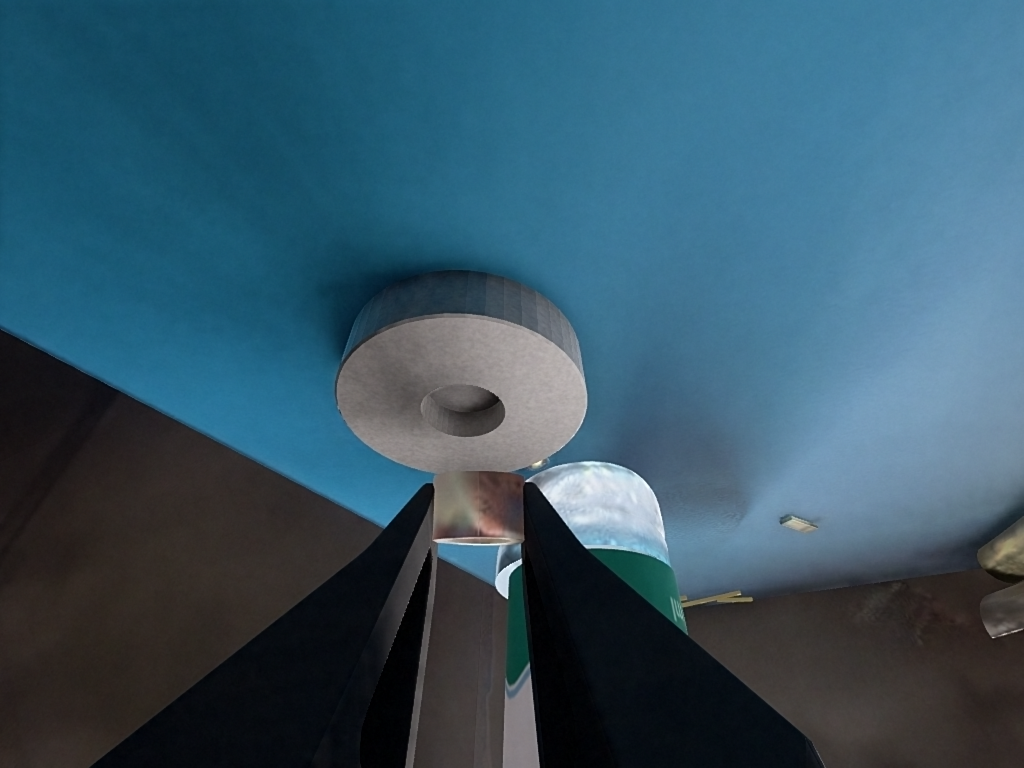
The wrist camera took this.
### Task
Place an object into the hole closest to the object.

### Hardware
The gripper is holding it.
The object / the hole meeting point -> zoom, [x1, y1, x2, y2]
[370, 300, 650, 580]
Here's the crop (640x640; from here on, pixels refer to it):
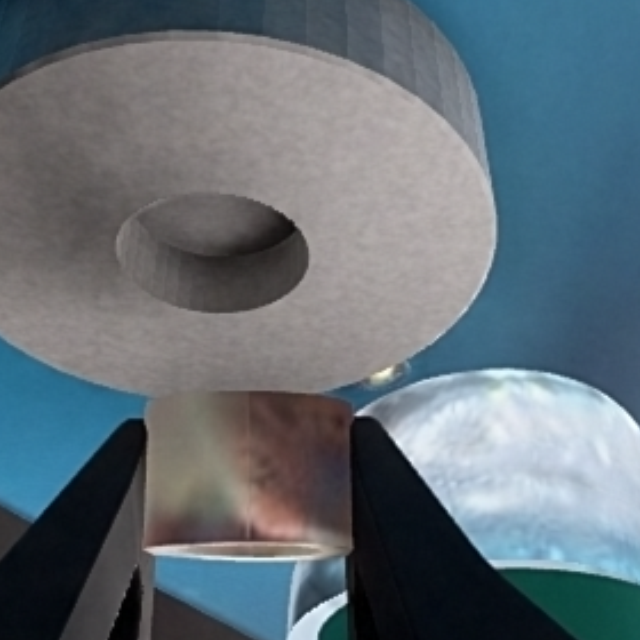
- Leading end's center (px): (250, 407)
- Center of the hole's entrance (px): (212, 256)
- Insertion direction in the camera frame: [-0.01, -0.74, 0.67]
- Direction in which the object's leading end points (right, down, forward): [-0.01, -0.94, 0.34]

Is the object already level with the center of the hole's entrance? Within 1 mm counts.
No
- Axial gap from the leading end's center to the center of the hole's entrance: 19.8 mm
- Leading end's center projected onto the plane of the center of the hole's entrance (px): (256, 261)

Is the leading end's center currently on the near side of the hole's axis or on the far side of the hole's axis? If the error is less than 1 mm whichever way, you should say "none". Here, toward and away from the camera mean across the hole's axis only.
none

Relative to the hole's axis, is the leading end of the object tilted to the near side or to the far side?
Near side

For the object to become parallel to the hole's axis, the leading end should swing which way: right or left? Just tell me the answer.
Right

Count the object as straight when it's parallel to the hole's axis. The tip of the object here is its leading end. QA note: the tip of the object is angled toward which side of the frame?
Left

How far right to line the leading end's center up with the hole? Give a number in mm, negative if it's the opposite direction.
-5.1
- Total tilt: 22 deg
